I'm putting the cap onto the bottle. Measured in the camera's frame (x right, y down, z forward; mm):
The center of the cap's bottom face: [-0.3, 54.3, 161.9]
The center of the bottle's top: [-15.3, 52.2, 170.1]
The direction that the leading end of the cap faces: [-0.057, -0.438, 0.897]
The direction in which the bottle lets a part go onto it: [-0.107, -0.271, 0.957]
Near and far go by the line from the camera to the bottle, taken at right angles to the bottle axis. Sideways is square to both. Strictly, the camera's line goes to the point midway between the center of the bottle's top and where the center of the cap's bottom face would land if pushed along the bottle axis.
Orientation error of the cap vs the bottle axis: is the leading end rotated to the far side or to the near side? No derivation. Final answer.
near side
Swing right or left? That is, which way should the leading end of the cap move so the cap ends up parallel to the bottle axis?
left
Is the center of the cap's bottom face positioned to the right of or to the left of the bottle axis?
right
